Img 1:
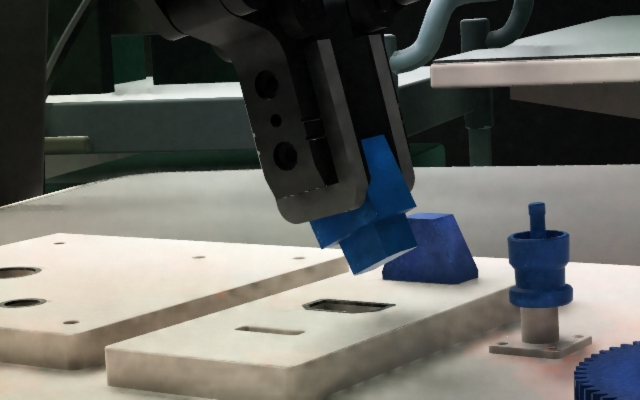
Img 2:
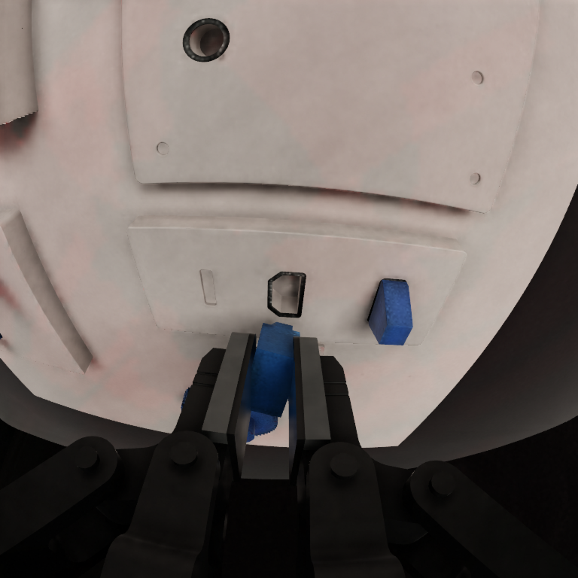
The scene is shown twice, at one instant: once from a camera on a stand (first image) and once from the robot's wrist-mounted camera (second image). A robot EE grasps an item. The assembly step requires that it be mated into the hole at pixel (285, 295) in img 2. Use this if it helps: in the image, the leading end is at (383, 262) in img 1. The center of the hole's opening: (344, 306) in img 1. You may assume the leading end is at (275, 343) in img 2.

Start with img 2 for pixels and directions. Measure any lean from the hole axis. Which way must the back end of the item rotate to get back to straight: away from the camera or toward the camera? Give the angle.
Away from the camera, 25°
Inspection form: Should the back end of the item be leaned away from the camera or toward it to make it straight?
The back end should be leaned 25° away from the camera.
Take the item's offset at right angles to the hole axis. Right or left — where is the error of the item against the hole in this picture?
Left
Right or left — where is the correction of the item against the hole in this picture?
Right
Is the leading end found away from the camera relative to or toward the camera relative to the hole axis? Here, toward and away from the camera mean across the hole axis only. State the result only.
Away
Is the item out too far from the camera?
Yes
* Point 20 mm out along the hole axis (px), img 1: (339, 220)
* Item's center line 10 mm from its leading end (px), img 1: (365, 222)
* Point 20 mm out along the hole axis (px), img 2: (282, 340)
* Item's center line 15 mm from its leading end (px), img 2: (272, 365)
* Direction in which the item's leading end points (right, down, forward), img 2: [0.00, -0.28, 0.96]
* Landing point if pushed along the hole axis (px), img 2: (277, 320)
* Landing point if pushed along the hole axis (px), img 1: (385, 312)
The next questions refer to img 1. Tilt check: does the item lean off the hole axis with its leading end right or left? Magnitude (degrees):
20 degrees right
